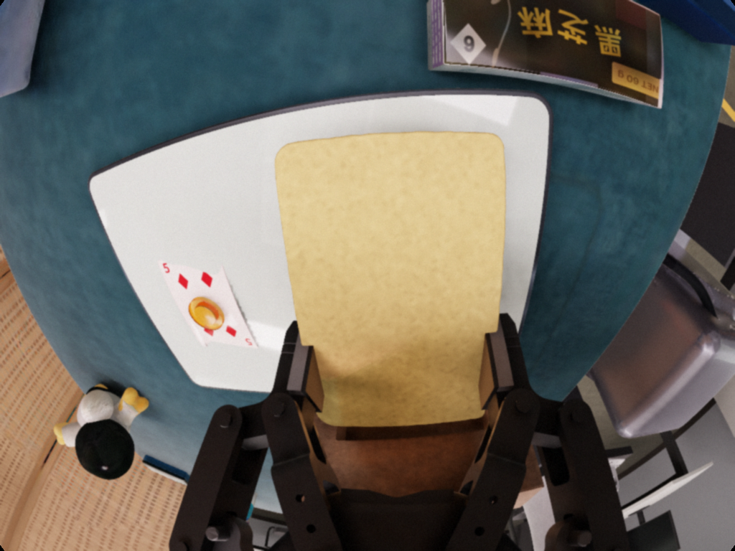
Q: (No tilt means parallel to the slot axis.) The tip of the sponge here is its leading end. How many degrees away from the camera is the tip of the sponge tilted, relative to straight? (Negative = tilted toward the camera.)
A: -12°

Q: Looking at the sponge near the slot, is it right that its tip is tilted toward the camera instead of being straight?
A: Yes

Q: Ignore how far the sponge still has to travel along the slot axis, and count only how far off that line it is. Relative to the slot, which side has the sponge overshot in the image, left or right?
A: Left

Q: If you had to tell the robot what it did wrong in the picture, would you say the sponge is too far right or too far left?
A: I'd say it's too far left.
